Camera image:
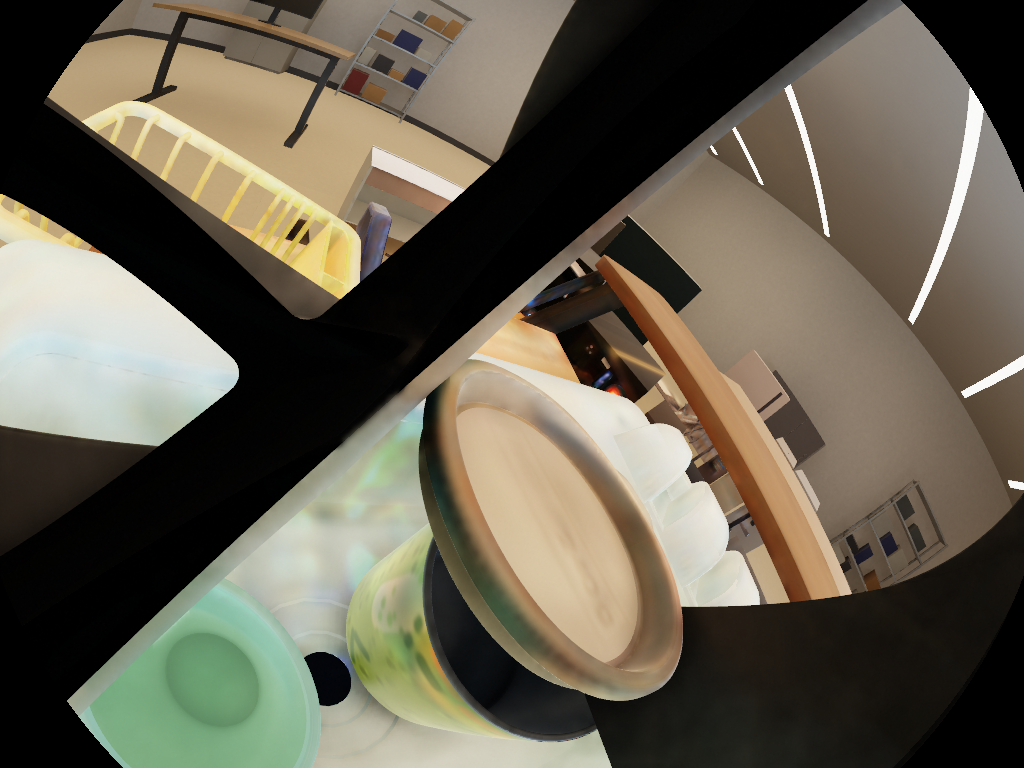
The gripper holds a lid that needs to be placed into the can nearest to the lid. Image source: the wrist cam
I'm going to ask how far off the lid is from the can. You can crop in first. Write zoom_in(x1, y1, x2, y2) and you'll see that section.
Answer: zoom_in(130, 158, 740, 768)
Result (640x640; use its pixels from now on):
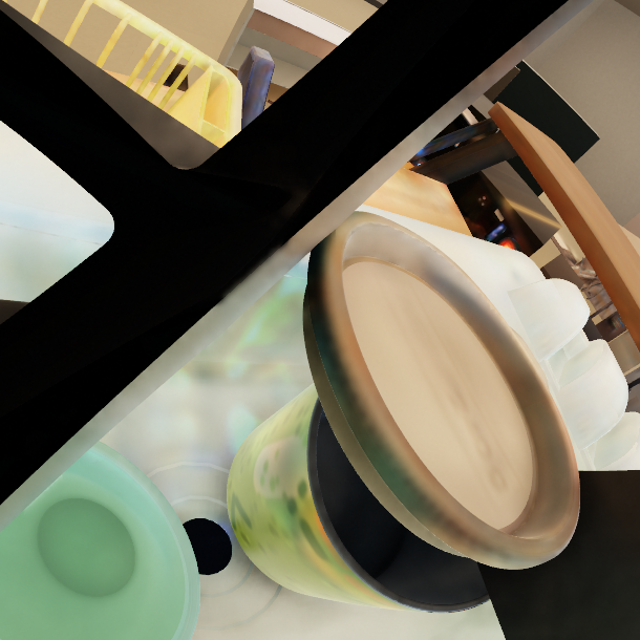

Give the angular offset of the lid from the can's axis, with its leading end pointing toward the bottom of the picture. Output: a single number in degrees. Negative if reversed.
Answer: 3.8

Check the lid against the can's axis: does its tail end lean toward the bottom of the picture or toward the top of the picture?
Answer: up

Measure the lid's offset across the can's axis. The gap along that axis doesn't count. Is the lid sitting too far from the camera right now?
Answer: No

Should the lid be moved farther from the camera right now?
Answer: Yes

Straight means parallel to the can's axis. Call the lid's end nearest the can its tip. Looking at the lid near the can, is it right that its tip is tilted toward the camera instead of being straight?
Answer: Yes

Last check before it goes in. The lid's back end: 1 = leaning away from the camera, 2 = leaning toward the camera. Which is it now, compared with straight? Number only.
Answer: 1

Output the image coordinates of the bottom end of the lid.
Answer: [442, 387]

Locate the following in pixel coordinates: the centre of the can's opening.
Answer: [449, 465]

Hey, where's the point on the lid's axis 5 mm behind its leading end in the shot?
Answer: [465, 373]

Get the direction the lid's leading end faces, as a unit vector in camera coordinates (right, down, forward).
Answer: [-0.72, 0.63, 0.31]

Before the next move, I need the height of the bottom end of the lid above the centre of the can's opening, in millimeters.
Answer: 15

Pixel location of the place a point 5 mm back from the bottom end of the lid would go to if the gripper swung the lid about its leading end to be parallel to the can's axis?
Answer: [462, 376]

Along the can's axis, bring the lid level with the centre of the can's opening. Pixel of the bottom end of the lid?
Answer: [391, 416]
